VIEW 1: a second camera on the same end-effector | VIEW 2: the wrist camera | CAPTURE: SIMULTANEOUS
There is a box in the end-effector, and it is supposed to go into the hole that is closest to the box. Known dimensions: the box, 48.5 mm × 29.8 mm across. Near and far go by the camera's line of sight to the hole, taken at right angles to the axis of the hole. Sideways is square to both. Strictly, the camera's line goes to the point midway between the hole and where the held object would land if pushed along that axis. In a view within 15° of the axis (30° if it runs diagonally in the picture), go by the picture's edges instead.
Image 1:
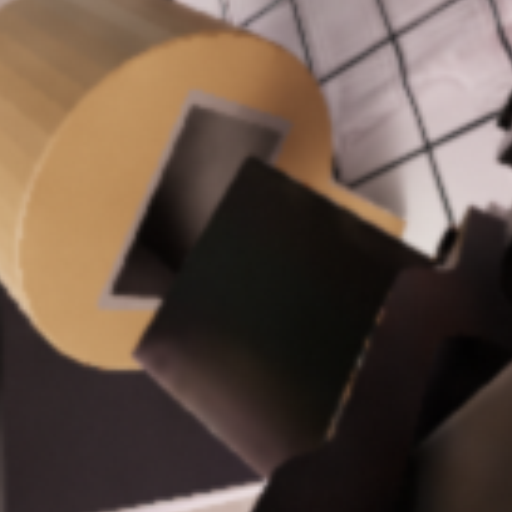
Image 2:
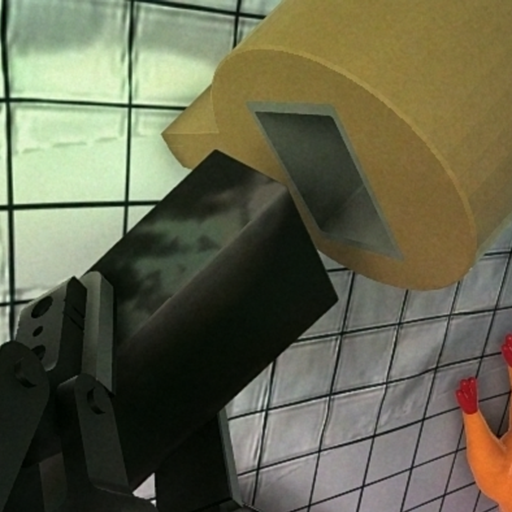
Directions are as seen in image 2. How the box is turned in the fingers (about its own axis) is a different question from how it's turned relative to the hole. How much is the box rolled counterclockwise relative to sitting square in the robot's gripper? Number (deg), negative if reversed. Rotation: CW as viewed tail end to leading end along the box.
-10.2
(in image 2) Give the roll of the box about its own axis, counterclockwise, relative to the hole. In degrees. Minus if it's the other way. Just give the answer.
-10.2
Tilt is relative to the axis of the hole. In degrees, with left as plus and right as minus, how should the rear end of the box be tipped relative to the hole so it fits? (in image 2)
-3.2°
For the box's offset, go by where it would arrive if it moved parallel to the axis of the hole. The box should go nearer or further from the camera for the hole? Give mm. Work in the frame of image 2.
Further, 7 mm.
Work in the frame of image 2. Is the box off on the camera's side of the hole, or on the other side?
the camera's side
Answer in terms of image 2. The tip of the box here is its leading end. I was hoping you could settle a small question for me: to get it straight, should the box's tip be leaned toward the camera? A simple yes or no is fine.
No
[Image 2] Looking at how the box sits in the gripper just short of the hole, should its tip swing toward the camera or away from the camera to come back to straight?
Its tip should swing 5.2° away from the camera.
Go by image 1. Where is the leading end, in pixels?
(228, 264)
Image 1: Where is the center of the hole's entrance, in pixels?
(200, 209)
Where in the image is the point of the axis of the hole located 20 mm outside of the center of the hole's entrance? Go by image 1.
(249, 246)
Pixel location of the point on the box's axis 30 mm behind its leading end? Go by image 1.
(329, 336)
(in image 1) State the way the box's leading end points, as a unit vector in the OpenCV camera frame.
[-0.72, -0.36, 0.59]
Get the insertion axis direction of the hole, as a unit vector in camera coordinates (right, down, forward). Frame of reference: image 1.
[-0.65, -0.35, 0.67]
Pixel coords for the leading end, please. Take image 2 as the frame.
(281, 225)
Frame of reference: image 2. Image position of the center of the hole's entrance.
(325, 182)
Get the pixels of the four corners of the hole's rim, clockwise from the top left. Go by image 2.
(253, 110), (332, 115), (396, 253), (320, 230)
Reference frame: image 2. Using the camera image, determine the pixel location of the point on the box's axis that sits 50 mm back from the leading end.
(148, 350)
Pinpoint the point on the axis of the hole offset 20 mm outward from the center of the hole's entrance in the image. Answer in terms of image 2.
(279, 230)
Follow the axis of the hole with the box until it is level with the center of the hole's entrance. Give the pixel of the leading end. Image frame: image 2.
(332, 172)
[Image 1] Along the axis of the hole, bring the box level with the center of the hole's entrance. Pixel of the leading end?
(177, 223)
